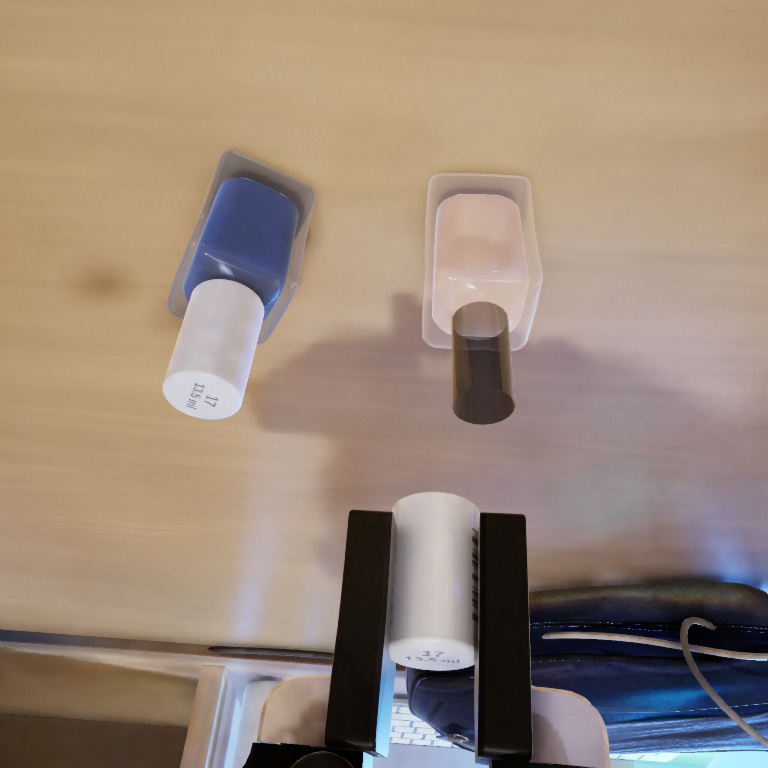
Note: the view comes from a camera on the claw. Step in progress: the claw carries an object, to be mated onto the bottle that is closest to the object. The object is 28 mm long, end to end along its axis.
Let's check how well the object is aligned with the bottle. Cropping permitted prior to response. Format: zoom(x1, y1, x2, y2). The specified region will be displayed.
zoom(270, 390, 640, 760)
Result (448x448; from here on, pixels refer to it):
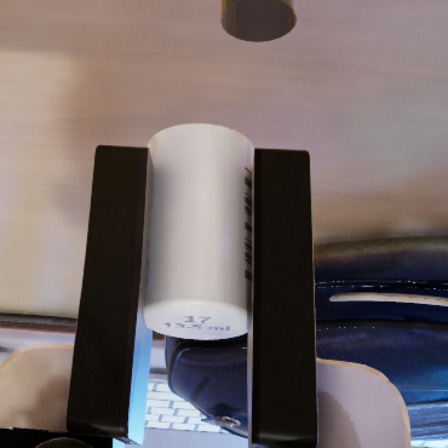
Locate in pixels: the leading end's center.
(200, 148)
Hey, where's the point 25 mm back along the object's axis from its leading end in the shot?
(197, 305)
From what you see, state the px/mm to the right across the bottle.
5.8
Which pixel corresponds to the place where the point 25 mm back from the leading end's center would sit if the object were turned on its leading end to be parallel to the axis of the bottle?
(198, 306)
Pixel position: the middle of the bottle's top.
(258, 20)
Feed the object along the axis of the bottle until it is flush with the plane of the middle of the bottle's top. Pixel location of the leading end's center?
(201, 36)
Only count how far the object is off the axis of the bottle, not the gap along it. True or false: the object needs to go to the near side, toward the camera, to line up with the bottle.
True
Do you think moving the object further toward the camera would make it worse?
No
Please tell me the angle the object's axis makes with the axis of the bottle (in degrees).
1 degree
